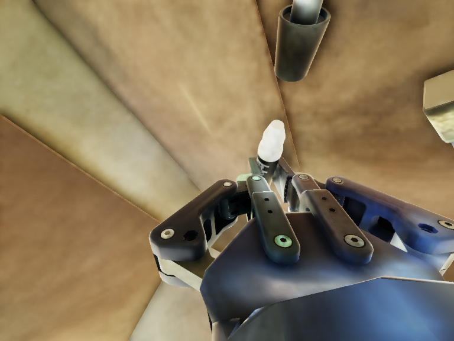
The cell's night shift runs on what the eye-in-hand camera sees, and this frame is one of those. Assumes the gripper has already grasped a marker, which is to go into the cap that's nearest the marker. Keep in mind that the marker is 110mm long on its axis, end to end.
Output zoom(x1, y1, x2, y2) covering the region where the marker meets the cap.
zoom(220, 40, 360, 180)
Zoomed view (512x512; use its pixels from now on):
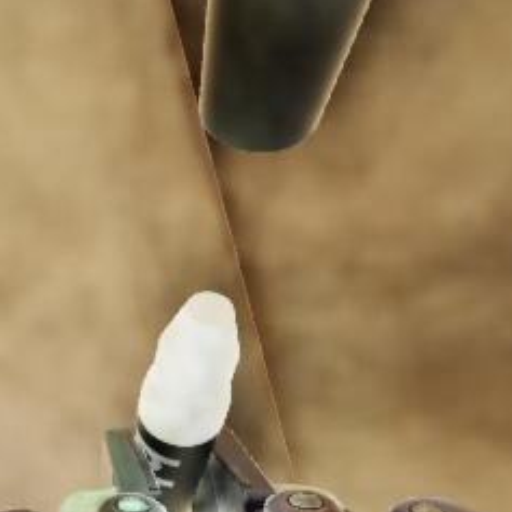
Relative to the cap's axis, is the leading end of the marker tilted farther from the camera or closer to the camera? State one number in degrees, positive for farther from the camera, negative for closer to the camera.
1.1
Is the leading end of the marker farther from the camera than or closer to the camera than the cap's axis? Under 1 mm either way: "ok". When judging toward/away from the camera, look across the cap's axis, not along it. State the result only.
closer
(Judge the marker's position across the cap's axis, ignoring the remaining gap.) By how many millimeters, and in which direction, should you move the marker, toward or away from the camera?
3 mm away from the camera
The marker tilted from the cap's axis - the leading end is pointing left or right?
right
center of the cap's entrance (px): [257, 114]
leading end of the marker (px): [210, 309]
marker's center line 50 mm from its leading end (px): [164, 466]
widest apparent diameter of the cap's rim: 114 px
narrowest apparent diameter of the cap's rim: 68 px
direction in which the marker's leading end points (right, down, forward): [-0.01, -0.52, -0.86]
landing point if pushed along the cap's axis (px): [254, 127]
